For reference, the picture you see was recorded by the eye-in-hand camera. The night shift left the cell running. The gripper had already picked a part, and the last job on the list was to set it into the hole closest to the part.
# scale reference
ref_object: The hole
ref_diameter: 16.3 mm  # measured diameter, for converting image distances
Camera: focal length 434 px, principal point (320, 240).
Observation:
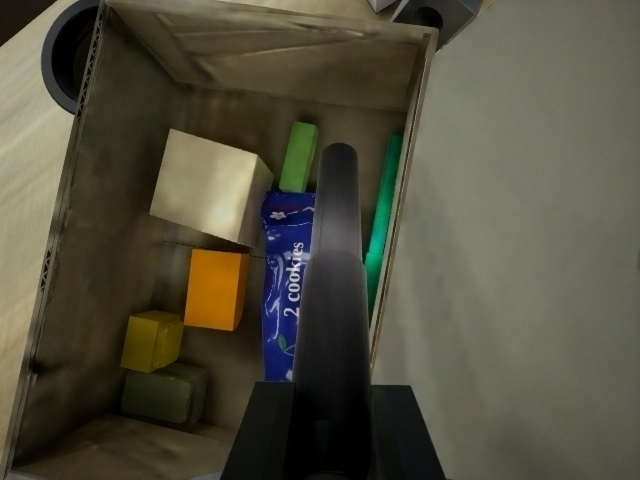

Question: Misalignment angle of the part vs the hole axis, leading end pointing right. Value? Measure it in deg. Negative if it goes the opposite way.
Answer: -13
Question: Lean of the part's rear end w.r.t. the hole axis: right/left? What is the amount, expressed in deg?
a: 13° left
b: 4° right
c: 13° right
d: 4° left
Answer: c
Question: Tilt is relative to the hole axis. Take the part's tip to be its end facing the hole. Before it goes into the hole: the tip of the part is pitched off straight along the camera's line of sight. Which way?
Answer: Away from the lens
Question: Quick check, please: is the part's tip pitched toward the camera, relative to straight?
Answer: No
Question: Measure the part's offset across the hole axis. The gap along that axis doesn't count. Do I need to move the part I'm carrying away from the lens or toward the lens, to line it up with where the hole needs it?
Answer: I need to move it away from the lens.
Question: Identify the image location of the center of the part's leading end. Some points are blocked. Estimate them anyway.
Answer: (339, 159)
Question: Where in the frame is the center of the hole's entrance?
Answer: (426, 22)
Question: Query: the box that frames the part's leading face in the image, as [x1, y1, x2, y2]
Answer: [319, 141, 358, 176]
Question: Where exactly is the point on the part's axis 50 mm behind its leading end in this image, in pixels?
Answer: (336, 240)
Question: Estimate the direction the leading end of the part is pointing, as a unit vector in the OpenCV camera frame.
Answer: [0.05, -0.63, 0.78]
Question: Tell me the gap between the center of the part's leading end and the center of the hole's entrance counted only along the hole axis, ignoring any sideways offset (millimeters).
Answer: 100 mm
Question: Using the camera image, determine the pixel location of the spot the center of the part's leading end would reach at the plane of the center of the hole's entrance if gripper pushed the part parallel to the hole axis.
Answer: (427, 5)
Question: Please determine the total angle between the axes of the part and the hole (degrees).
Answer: 33°
